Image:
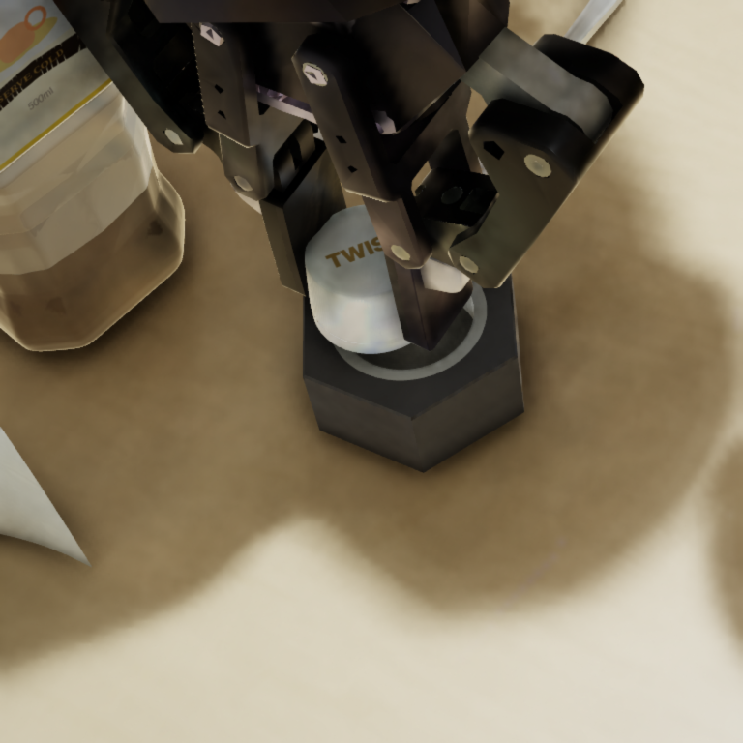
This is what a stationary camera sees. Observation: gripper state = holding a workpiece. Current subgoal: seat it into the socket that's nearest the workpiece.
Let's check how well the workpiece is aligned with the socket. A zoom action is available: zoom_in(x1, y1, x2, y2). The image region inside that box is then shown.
zoom_in(240, 140, 540, 440)
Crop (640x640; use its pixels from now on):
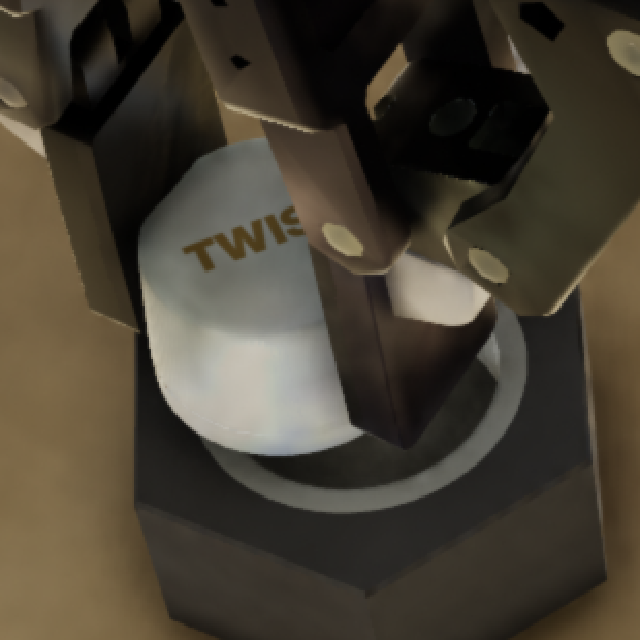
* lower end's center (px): [290, 346]
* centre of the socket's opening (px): [357, 373]
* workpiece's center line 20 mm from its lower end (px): [270, 241]
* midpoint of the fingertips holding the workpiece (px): [292, 321]
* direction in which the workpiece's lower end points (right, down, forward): [0.11, 0.56, 0.82]
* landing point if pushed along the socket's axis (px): [294, 364]
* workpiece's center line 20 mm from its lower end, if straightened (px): [266, 245]
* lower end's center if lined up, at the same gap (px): [353, 355]
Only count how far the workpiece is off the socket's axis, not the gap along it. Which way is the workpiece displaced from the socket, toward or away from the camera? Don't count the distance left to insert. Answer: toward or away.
away
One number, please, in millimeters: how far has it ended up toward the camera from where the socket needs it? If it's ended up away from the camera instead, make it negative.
-3 mm
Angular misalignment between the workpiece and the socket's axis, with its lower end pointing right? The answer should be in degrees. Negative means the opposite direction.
-2
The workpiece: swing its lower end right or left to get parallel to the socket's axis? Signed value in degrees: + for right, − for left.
2
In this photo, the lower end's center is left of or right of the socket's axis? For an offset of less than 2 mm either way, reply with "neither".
left
